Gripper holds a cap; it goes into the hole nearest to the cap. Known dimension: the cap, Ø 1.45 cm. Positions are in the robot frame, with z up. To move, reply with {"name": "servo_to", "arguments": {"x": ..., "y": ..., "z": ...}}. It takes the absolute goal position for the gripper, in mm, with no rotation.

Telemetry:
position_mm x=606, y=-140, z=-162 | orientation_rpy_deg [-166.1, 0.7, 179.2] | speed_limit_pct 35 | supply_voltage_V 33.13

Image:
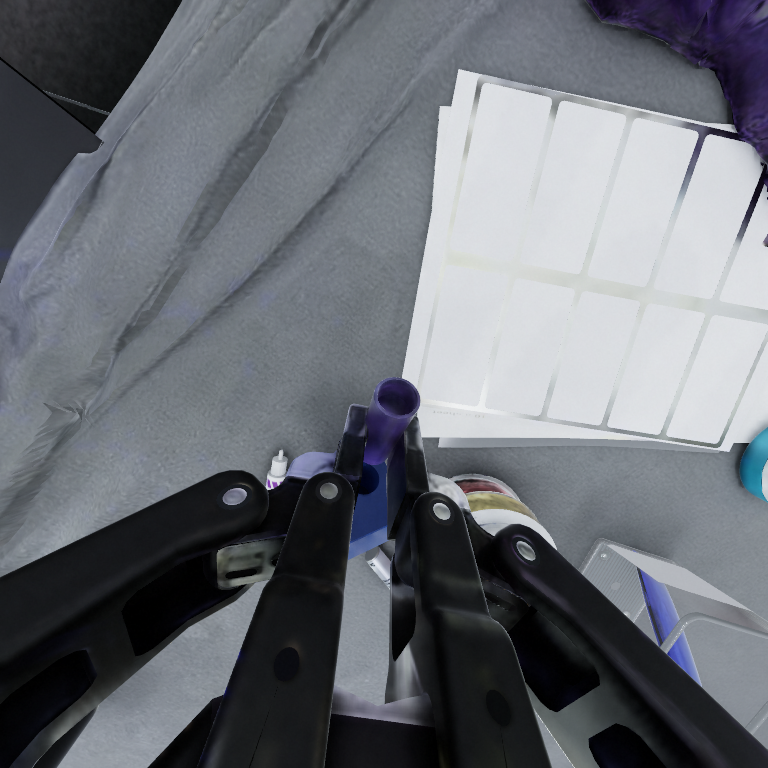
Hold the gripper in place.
{"name": "servo_to", "arguments": {"x": 606, "y": -140, "z": -162}}
